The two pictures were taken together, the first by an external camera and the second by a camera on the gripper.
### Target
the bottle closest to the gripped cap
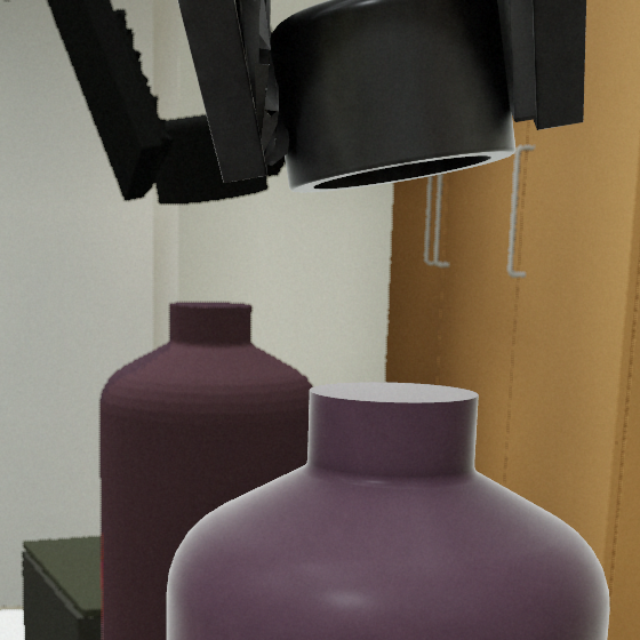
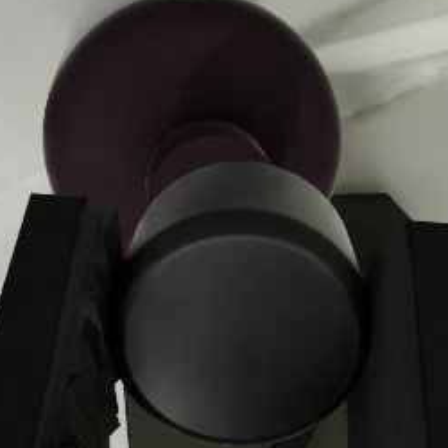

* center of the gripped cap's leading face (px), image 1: (401, 173)
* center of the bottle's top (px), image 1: (393, 391)
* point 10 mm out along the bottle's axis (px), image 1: (396, 326)
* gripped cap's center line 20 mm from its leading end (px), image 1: (383, 34)
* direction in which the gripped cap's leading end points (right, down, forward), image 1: [0.15, 0.97, 0.18]
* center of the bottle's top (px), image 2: (215, 201)
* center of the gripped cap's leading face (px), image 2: (242, 268)
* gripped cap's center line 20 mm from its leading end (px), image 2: (240, 332)
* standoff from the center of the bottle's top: 33 mm
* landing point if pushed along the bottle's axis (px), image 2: (215, 193)
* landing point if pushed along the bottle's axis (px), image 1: (392, 390)
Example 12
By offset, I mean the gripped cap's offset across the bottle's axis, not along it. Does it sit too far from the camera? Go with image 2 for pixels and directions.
No.
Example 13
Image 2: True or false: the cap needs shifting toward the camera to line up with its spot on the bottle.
False
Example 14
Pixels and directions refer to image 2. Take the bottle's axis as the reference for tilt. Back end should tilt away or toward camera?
away
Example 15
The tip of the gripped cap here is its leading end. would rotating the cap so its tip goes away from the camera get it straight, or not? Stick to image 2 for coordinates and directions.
no
